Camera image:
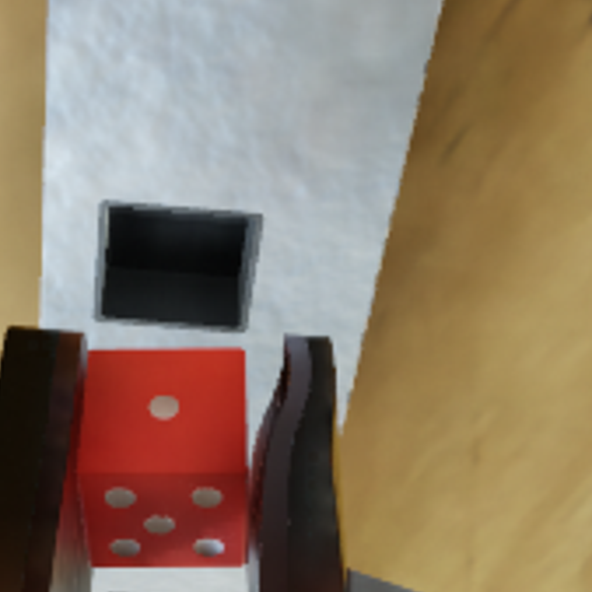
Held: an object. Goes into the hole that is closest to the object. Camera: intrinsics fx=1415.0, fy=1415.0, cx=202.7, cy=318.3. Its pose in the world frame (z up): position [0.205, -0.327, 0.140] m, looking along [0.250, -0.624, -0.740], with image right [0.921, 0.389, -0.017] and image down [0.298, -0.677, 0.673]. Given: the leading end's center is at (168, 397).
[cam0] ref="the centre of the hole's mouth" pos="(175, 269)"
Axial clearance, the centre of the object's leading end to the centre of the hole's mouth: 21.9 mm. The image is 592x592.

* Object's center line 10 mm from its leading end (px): (166, 484)
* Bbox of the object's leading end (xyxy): [86, 344, 246, 445]
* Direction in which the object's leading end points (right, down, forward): [0.01, -0.72, 0.69]
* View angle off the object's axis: 50°
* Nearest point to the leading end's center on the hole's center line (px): (168, 420)
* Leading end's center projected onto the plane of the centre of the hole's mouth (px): (176, 246)
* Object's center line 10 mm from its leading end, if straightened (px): (164, 479)

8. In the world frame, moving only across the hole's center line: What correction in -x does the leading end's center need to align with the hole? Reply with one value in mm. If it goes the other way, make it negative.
-1.1

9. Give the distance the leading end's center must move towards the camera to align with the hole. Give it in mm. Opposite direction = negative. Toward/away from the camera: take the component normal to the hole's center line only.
-3.1

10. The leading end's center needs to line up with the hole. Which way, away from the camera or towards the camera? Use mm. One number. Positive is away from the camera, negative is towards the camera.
3.1

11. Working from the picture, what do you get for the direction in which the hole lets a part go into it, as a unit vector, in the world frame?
[0.00, 0.00, -1.00]

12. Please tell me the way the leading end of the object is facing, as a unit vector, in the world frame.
[-0.04, 0.06, -1.00]

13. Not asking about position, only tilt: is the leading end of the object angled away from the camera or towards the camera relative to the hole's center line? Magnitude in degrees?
Towards, 4°

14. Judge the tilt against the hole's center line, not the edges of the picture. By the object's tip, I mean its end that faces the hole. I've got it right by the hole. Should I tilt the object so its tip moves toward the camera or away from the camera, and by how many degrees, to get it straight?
Tip away from the camera, 4°

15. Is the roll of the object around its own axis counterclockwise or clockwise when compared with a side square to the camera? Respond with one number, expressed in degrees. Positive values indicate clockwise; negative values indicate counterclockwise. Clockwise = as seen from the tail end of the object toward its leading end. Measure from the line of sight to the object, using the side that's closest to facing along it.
-3

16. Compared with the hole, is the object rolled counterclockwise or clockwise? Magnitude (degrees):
Counterclockwise, 6°
